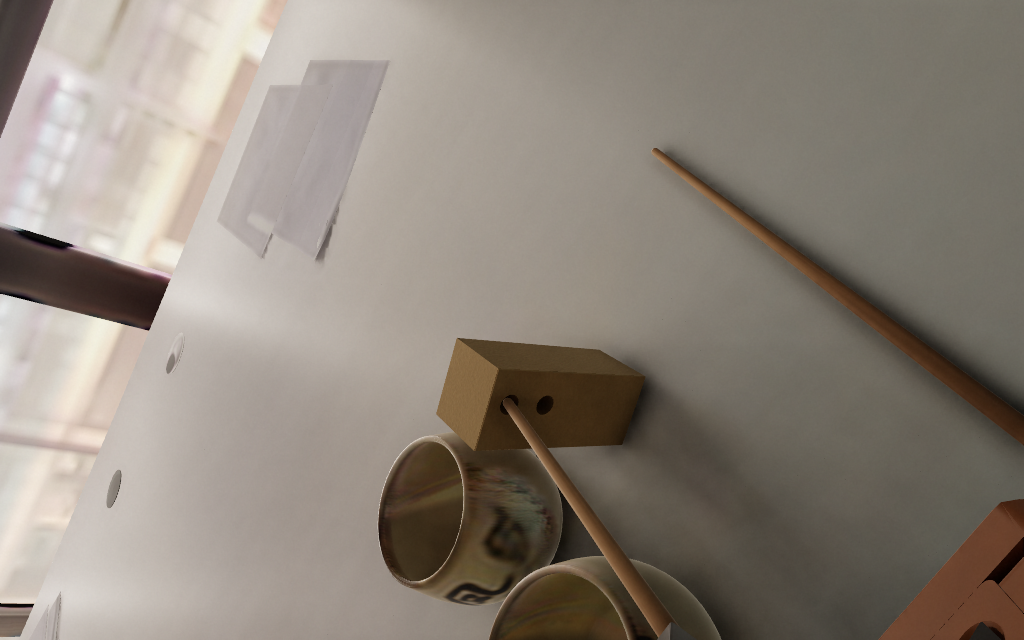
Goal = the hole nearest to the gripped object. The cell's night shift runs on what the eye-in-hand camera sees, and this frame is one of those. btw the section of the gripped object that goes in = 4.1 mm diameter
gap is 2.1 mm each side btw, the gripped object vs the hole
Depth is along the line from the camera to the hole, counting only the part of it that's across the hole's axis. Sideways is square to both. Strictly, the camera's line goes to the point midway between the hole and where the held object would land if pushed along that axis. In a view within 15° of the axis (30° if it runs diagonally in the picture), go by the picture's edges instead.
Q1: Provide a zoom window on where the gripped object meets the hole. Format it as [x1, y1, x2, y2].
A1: [460, 380, 560, 480]
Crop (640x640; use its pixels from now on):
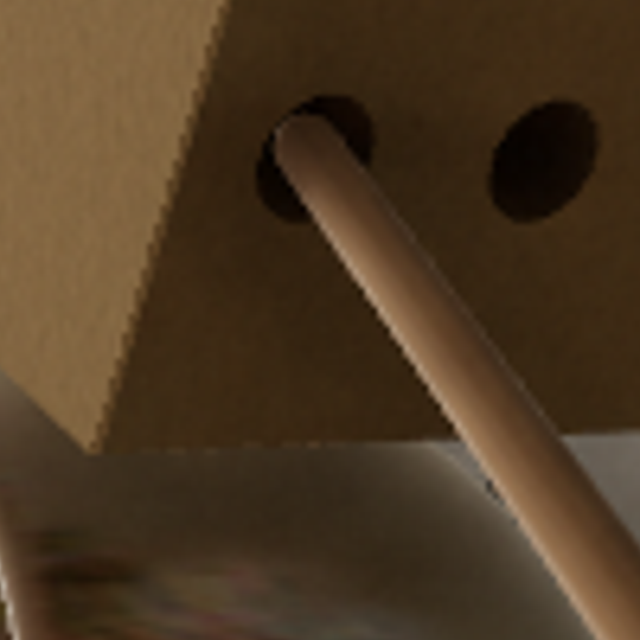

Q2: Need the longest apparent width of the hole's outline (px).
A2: 141

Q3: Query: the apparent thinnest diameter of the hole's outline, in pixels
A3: 101

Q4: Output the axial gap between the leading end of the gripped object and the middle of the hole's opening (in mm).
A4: 0.4

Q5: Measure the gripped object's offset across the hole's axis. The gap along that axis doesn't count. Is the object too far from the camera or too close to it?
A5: Too close to the camera, by 3.2 mm.

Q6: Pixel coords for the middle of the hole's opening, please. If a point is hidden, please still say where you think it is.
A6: [316, 158]

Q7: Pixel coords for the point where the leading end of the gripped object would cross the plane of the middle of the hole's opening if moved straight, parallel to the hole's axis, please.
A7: [290, 126]

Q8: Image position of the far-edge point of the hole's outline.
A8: [355, 189]

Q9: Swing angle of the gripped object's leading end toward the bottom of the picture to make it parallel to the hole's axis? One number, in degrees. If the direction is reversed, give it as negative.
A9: 10.7

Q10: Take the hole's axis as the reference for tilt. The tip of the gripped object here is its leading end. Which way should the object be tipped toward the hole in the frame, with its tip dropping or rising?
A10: dropping

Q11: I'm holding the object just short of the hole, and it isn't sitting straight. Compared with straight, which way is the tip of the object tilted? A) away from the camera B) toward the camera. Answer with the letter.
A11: A

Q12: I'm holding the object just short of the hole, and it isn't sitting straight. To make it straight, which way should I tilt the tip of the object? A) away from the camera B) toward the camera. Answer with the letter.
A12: B

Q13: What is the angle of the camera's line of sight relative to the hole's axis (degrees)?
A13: 44.2

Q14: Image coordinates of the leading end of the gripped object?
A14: [294, 129]

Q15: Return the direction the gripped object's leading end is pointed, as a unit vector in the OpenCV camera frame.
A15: [-0.39, -0.44, 0.81]

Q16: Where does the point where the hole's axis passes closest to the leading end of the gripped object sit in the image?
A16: [319, 161]

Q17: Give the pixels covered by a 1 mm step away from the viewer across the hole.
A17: 12.2

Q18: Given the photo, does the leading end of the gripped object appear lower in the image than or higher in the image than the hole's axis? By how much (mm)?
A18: 0.5 mm higher

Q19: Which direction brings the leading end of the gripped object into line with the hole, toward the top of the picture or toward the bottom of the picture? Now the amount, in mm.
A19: 0.5 mm down

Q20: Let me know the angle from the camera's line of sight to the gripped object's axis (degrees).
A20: 41.2

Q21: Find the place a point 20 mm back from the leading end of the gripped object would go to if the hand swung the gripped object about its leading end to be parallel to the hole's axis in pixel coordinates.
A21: [491, 286]
